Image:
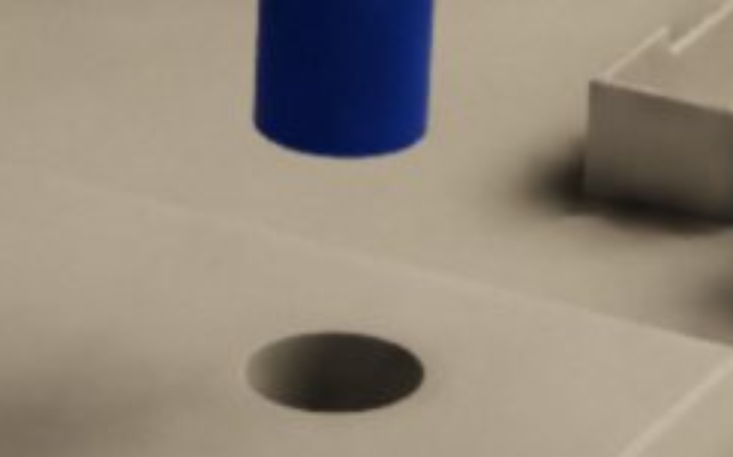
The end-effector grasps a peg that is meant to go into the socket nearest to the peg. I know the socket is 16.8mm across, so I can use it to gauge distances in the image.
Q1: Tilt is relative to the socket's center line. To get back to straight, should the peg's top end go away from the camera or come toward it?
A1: Toward

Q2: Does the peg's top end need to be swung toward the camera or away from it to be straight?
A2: The top end needs to be swung toward the camera.

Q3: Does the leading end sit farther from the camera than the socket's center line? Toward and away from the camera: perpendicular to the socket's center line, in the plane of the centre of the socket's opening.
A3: yes

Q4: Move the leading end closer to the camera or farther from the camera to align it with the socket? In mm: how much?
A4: closer, 2.6 mm
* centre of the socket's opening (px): (333, 371)
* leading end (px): (340, 128)
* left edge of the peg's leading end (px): (252, 124)
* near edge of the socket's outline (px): (332, 412)
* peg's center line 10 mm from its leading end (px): (345, 27)
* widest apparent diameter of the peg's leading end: 174 px
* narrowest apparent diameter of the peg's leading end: 62 px
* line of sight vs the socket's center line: 63°
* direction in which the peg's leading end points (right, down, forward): [-0.04, 0.91, 0.42]
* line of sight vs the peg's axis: 69°
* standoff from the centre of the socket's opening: 23.8 mm
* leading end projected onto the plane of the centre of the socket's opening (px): (335, 358)
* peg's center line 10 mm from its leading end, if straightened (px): (342, 29)
